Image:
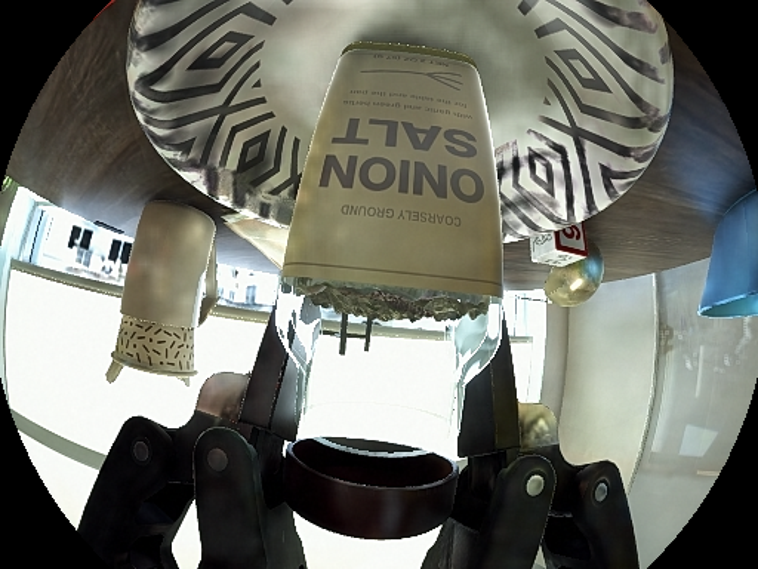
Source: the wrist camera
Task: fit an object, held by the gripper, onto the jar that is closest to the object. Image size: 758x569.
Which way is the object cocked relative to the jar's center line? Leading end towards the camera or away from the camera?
away
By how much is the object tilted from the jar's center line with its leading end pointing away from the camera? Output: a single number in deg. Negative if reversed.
10
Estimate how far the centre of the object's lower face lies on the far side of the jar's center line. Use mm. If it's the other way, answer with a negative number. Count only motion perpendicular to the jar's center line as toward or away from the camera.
3
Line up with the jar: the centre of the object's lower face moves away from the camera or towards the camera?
towards
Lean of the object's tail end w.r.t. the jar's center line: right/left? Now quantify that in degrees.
left, 2 degrees
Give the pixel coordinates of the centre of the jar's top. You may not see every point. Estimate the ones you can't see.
[377, 422]
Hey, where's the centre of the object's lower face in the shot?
[373, 457]
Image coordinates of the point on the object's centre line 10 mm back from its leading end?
[368, 490]
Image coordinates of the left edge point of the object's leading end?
[290, 441]
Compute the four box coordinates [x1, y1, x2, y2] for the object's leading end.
[285, 435, 459, 490]
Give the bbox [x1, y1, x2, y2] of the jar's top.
[294, 401, 459, 456]
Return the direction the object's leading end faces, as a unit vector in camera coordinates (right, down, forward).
[0.13, -0.93, 0.34]
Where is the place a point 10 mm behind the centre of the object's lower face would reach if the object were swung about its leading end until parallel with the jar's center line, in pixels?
[369, 487]
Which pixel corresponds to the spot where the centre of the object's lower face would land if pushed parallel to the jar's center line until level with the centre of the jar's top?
[377, 418]
